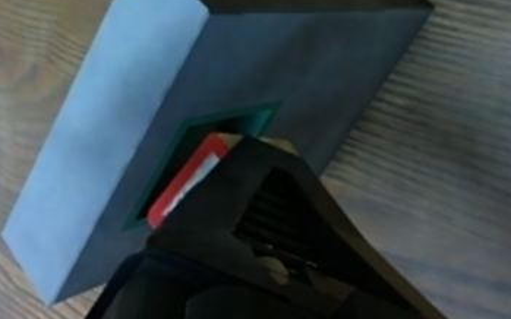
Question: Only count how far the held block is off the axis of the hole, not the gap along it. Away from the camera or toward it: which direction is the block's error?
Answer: Toward the camera.

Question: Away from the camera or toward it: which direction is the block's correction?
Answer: Away from the camera.

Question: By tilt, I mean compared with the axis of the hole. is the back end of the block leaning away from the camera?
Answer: no

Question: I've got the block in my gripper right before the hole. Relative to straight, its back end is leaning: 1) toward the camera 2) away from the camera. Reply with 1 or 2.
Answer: 1

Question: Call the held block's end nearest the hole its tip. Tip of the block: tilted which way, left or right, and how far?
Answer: 5.8° to the right

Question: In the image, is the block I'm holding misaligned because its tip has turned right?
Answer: Yes

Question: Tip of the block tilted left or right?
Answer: Right

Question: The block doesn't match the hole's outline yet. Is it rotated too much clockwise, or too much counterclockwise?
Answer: It's rotated too much clockwise.

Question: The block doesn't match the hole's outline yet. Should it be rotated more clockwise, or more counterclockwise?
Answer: It should be rotated more counterclockwise.

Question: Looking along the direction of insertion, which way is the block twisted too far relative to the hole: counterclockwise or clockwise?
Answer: clockwise
